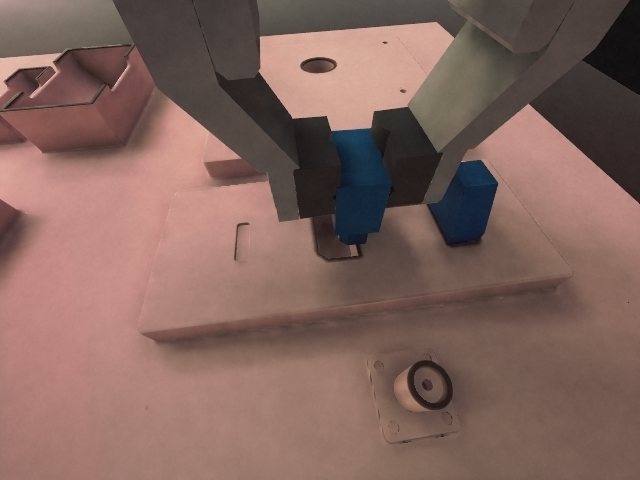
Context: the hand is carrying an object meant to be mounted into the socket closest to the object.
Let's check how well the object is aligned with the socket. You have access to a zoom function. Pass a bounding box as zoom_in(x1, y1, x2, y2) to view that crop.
zoom_in(260, 120, 430, 290)
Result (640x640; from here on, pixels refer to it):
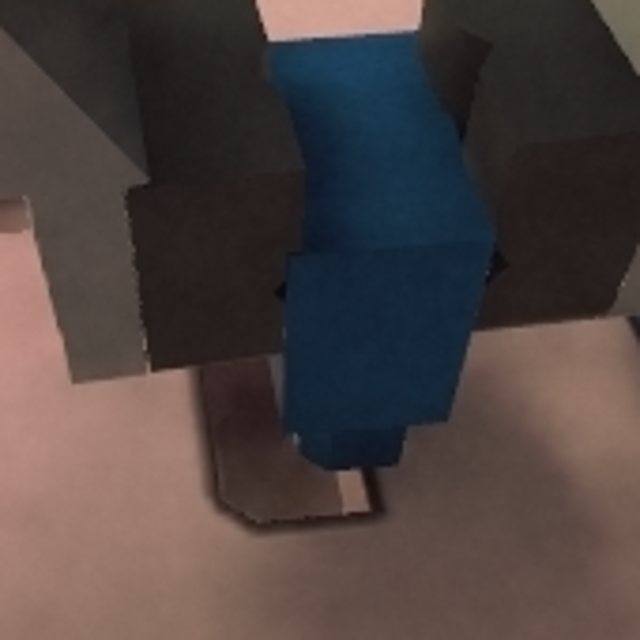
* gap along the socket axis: 0 mm
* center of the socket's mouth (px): (278, 415)
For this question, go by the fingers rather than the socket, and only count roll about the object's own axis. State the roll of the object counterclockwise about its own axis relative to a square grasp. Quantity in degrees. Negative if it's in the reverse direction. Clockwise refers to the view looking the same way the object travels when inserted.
-3
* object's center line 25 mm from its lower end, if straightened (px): (356, 140)
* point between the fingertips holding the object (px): (347, 291)
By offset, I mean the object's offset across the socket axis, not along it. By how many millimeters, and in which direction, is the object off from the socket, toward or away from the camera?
3 mm away from the camera
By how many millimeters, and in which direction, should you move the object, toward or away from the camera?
3 mm toward the camera
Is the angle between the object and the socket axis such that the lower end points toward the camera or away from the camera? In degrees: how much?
toward, 1 degree
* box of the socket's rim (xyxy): [200, 321, 368, 518]
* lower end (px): (333, 388)
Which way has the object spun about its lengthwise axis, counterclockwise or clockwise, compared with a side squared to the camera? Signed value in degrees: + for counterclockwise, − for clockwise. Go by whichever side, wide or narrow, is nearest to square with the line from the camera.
13
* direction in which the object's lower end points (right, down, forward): [0.02, 0.58, 0.81]
